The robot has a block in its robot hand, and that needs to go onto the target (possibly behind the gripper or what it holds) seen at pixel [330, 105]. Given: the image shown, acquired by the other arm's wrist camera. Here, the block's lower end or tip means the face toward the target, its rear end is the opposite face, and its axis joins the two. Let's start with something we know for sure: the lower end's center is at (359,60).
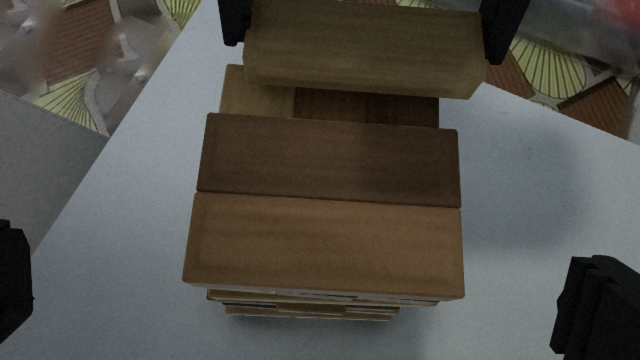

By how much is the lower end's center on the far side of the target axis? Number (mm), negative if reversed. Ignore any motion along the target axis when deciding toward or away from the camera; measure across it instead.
15

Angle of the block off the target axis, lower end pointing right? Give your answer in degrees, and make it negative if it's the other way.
-1

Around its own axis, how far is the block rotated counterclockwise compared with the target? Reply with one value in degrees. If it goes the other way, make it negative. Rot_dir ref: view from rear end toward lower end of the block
1

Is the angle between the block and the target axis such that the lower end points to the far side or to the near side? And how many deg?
0 deg
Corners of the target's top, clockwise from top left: (296,69), (368,75), (366,143), (290,137)
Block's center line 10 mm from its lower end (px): (364,40)
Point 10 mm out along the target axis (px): (333,88)
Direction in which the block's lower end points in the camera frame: [-0.06, 0.32, 0.95]
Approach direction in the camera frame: [-0.05, 0.32, 0.95]
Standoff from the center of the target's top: 3 mm
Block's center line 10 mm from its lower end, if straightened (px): (364,40)
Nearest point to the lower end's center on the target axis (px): (331,101)
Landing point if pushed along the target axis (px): (358,65)
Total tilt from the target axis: 1 deg
